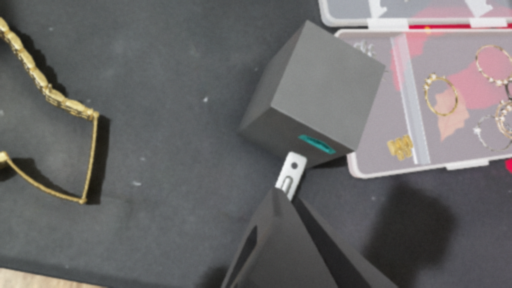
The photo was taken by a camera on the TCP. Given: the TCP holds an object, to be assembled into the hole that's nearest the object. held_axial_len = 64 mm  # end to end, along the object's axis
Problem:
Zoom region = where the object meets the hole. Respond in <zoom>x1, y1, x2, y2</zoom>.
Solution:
<zoom>260, 100, 360, 200</zoom>
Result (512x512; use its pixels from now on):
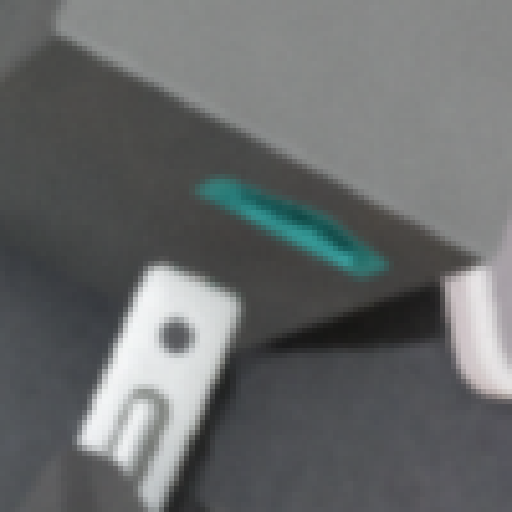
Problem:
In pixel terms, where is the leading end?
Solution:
x=198, y=278
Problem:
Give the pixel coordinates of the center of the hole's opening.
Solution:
x=299, y=225
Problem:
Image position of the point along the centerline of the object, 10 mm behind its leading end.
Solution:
x=141, y=420
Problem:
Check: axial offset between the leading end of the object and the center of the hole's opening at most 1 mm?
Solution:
no
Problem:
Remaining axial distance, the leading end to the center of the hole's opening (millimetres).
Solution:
6.0 mm
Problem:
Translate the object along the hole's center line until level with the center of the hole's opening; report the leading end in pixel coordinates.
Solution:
x=230, y=197
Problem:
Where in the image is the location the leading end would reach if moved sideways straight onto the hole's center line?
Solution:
x=268, y=306
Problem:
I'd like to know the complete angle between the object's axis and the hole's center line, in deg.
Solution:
8°
